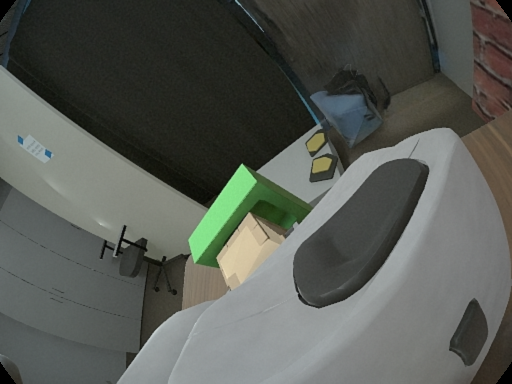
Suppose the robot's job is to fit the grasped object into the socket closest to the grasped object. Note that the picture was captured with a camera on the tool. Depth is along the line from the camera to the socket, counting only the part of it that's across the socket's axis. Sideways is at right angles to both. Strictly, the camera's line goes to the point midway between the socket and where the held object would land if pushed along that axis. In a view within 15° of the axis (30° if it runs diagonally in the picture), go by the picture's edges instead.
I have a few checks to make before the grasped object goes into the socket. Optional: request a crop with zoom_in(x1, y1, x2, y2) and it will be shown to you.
zoom_in(150, 140, 330, 320)
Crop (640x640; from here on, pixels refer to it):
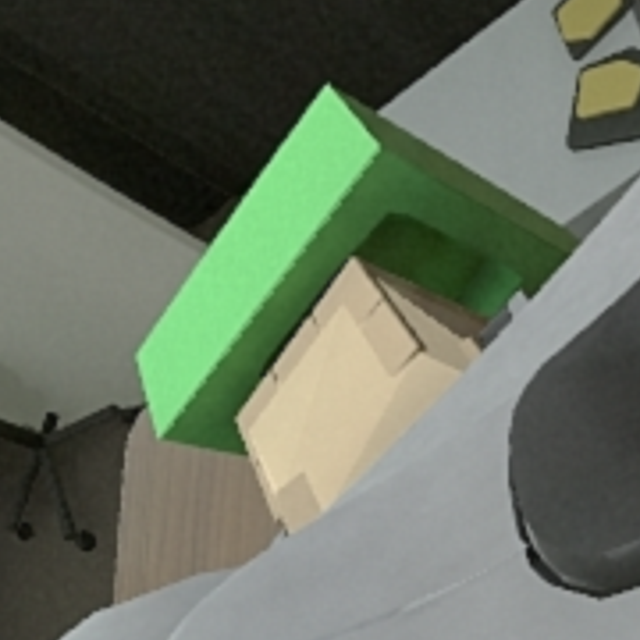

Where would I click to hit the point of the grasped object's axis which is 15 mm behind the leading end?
(393, 406)

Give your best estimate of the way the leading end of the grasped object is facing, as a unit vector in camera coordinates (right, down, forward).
[-0.38, -0.44, 0.81]

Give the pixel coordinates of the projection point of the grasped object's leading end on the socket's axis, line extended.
(409, 344)

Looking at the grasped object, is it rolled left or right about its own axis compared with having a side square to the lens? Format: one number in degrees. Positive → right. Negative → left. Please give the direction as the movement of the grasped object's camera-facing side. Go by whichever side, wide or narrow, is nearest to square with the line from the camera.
-29

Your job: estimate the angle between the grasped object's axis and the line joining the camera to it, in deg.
47

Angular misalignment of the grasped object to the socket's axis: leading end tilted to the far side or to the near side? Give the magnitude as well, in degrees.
6 degrees to the far side

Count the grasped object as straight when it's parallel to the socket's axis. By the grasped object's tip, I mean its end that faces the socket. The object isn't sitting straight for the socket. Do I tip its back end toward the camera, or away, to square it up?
Away

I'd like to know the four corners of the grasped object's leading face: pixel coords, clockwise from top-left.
(352, 254), (497, 321), (385, 458), (234, 418)

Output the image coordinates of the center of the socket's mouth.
(397, 325)

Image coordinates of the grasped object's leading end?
(371, 369)

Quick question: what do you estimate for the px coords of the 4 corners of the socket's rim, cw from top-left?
(388, 204), (528, 275), (404, 415), (251, 378)

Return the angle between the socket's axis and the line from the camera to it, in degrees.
51

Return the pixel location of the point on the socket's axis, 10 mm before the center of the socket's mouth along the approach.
(413, 350)
